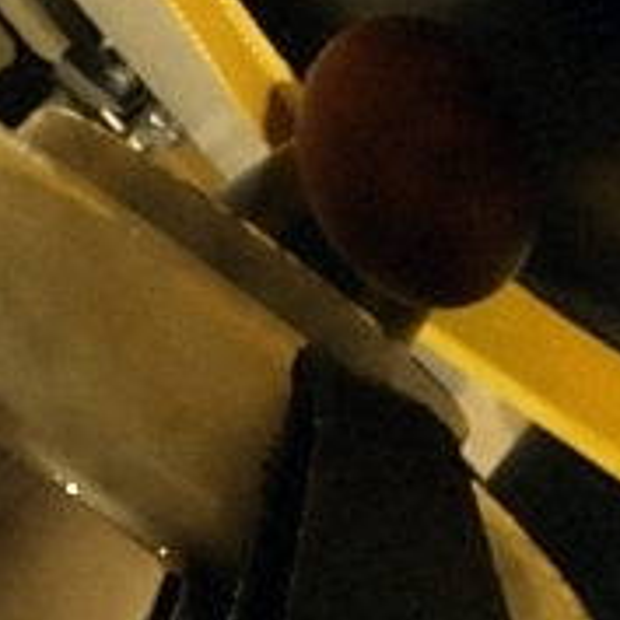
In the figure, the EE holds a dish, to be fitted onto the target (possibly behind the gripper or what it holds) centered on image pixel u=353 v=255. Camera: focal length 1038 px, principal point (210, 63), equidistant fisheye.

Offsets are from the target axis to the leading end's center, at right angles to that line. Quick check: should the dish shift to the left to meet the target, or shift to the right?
It should shift to the right.
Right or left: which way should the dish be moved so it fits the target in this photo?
right
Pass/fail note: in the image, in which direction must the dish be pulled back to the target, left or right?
Right
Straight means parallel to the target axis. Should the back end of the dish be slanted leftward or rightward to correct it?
It should be slanted leftward.
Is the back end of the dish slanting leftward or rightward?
It slants rightward.
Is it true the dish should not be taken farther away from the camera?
No
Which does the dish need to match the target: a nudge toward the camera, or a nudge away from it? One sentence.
It needs a nudge away from the camera.
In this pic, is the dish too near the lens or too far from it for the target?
Too near
